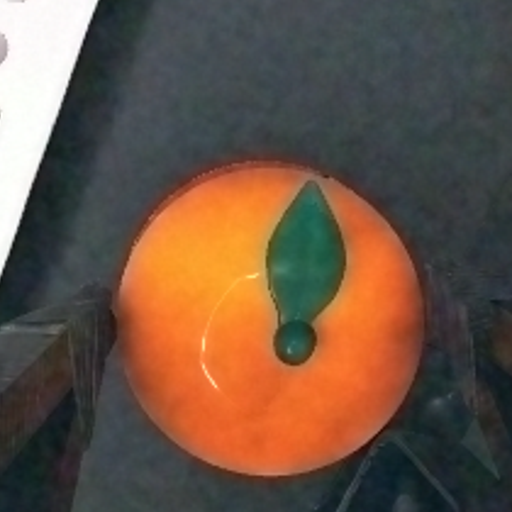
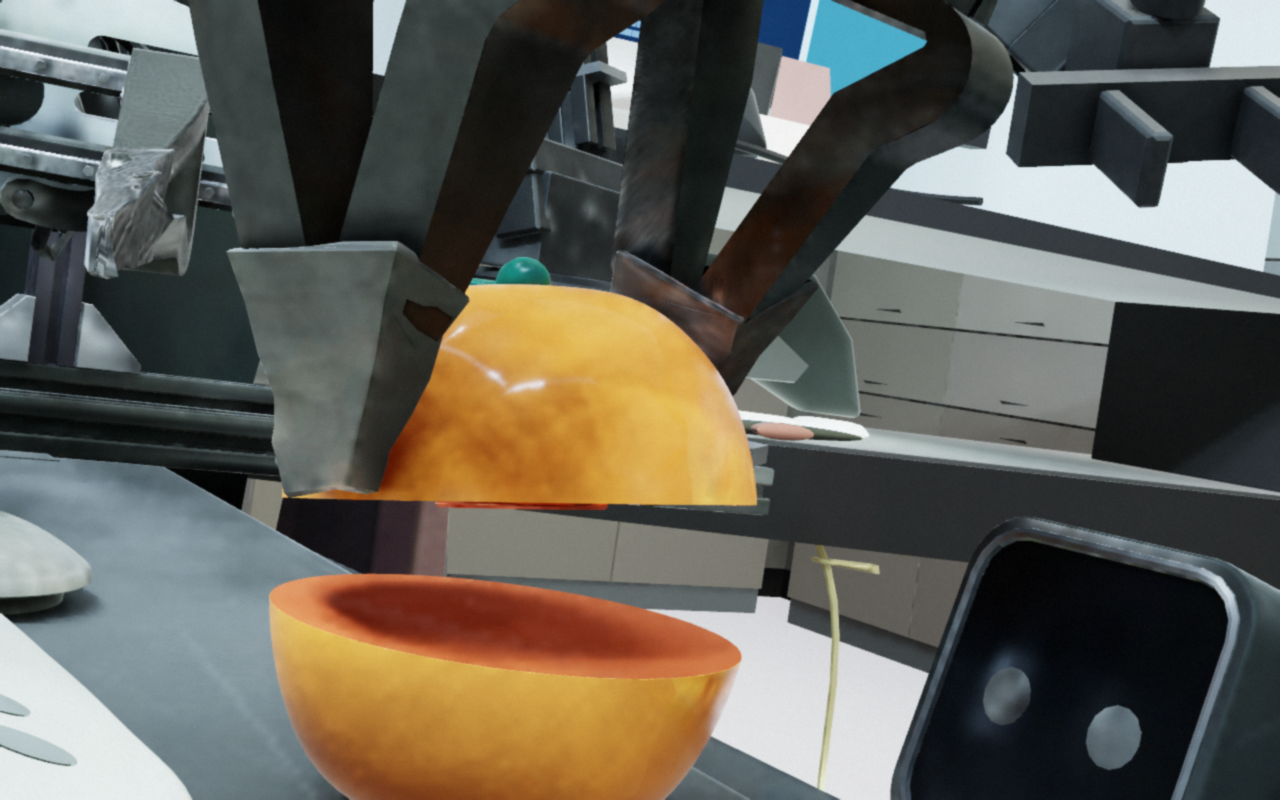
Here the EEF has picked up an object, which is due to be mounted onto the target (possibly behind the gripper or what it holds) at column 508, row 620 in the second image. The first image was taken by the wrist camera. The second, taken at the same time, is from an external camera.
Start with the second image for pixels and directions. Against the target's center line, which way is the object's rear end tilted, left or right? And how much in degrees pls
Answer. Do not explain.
left, 7°

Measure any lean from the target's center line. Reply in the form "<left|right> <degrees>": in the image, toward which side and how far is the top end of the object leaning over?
left 7

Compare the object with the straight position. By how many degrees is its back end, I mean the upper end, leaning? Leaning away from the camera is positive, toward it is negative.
+6°

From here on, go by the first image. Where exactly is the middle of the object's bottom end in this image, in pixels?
x=269, y=321

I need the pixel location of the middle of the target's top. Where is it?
x=263, y=301

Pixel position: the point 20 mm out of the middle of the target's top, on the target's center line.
x=272, y=332

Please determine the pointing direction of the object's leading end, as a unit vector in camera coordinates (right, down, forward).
[-0.10, -0.10, 0.99]

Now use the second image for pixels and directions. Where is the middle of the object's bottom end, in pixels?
x=521, y=508

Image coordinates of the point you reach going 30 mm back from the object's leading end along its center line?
x=526, y=273

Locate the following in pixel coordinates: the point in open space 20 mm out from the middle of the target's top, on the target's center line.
x=530, y=465

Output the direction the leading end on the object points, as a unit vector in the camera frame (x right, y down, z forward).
[-0.02, 1.00, -0.05]

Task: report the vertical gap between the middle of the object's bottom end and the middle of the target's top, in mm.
14 mm

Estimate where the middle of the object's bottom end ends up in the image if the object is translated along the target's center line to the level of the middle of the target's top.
x=505, y=619

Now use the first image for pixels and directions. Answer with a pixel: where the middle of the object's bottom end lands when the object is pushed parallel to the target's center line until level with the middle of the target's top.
x=263, y=299
